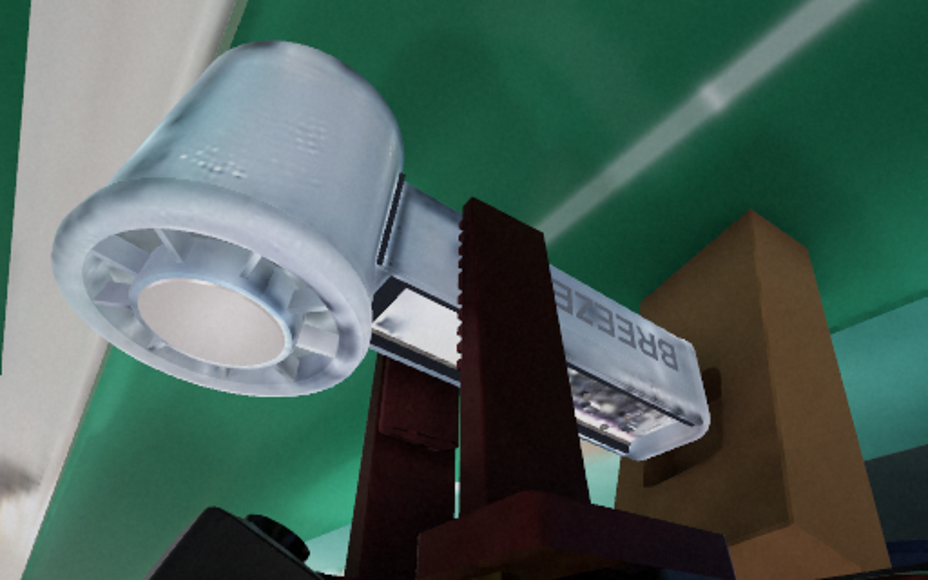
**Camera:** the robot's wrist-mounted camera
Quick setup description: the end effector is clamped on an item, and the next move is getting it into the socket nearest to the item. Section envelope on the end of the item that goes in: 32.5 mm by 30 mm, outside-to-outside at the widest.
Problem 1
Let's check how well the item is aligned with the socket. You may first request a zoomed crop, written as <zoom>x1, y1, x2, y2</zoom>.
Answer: <zoom>300, 10, 870, 580</zoom>
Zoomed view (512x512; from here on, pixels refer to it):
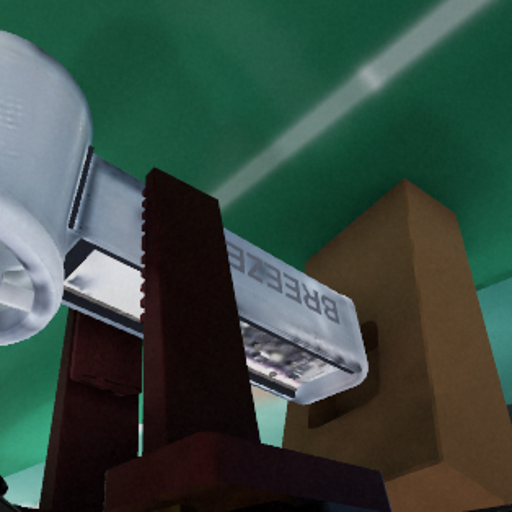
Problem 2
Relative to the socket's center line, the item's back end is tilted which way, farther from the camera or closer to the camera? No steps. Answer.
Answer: Closer
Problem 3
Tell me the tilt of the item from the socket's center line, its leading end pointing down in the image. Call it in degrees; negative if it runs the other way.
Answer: -5
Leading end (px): (324,350)
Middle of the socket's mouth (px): (342,373)
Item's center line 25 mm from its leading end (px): (271,324)
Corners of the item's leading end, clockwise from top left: (287,327), (352,292), (373,380), (296,409)
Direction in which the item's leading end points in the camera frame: [0.83, 0.42, 0.37]
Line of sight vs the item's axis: 45 degrees
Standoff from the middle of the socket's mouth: 9.1 mm
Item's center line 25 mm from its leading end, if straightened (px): (264,311)
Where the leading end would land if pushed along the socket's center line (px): (346,365)
